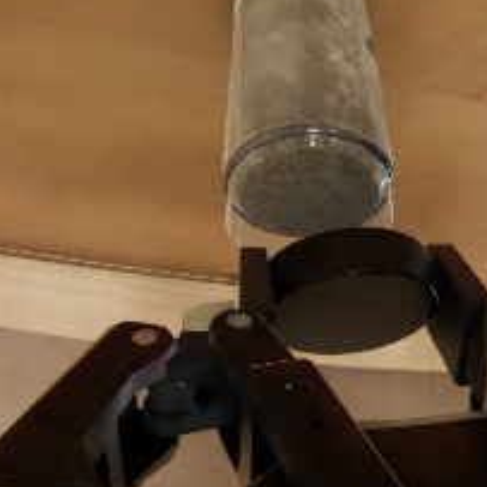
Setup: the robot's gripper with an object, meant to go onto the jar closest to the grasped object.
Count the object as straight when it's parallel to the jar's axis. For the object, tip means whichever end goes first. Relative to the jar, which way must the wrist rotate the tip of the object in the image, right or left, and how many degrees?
Right, 4 degrees

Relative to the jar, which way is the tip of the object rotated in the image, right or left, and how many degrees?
Left, 4 degrees

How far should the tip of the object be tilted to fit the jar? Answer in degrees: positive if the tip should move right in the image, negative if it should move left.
+4°

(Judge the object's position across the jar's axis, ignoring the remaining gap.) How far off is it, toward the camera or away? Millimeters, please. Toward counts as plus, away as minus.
-19 mm

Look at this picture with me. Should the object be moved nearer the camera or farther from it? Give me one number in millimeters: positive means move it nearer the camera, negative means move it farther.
+19 mm

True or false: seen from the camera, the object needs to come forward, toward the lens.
True

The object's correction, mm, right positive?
-8 mm
